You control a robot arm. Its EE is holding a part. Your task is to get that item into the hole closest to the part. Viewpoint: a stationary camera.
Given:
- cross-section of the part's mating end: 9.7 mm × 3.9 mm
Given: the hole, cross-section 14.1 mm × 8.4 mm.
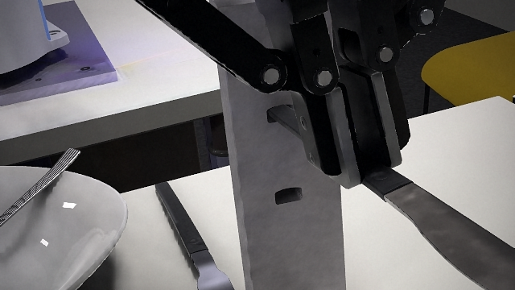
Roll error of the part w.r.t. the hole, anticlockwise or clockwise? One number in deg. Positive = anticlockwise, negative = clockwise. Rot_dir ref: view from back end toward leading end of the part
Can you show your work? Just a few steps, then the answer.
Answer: Across its leading end, its midline runs from (267, 112) to (283, 105)
Matched to the hole, that would run from (267, 111) to (284, 107)
So it's rolled about 9° anticlockwise
=> 9
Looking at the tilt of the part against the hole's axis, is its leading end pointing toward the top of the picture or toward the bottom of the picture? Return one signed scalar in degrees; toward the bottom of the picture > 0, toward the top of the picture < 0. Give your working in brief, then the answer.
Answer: Leading end at (275, 109)
50 mm back along its center line: (320, 139)
If it were straight, that would be at (305, 153)
The difference has a component of 11.8 px toward the top of the picture
At about 2.21 px/mm, that's 11.8 / 2.21 = 5.3 mm
Its back end leans asin(5.3 / 50) = 6° that way, so its leading end points toward the bottom of the picture
=> 6
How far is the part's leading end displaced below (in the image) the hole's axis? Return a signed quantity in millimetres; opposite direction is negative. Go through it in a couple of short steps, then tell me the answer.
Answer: Leading end at (275, 109), hole at (281, 113)
Gap along the axis ≈ 2.3 mm
Pushed straight in, it lands at (274, 107)
Its miss has a component of 6.3 px toward the top of the picture
Scale that way ≈ 1.96 px/mm
Offset = 6.3 / 1.96 = 3.2 mm
=> -3.2
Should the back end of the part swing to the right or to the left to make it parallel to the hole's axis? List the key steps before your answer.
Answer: Leading end at (275, 109)
50 mm back along its center line: (320, 139)
If it were straight, that would be at (305, 153)
The difference has a component of 15.2 px to the right
At about 2.35 px/mm, that's 15.2 / 2.35 = 6.5 mm
Its back end leans asin(6.5 / 50) = 7° that way, so its leading end points to the left
=> left
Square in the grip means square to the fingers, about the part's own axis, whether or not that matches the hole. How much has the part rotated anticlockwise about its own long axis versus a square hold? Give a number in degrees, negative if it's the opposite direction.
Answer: 1
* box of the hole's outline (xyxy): [266, 104, 295, 123]
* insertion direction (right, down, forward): [-0.22, -0.41, 0.89]
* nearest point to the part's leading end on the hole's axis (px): (282, 114)
